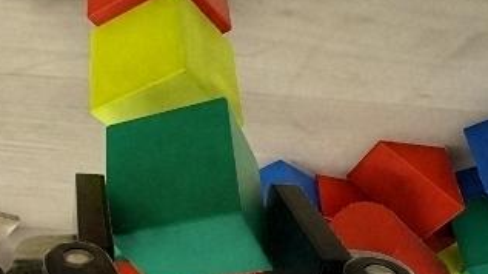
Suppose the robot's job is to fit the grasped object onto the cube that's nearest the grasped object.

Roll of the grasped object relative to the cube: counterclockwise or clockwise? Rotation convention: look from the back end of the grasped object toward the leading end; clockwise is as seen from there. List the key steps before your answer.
Across its leading end, its midline runs from (127, 156) to (243, 130)
Matched to the cube, that would run from (134, 162) to (237, 122)
So it's rolled about 14° clockwise
Answer: Clockwise
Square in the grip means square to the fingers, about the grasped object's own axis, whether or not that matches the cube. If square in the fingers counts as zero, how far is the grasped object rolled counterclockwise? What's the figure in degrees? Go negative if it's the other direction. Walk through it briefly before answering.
Across its leading end, its midline runs from (127, 156) to (243, 130)
Square in the fingers, that would run from (124, 140) to (243, 146)
So it's rolled about 28° counterclockwise
Answer: +28
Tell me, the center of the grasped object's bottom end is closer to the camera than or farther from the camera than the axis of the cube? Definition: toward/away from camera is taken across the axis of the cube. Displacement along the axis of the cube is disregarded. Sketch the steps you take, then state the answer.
Leading end at (183, 143), cube at (167, 120)
Gap along the axis ≈ 11.5 mm
Pushed straight on, it lands at (180, 105)
Its miss has a component of 14.4 px closer to the camera
Scale that way ≈ 2.28 px/mm
Offset = 14.4 / 2.28 = 6.3 mm
Answer: Closer
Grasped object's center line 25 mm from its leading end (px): (191, 237)
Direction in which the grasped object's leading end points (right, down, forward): [0.03, -0.81, 0.59]
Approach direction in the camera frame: [0.03, -0.81, 0.58]
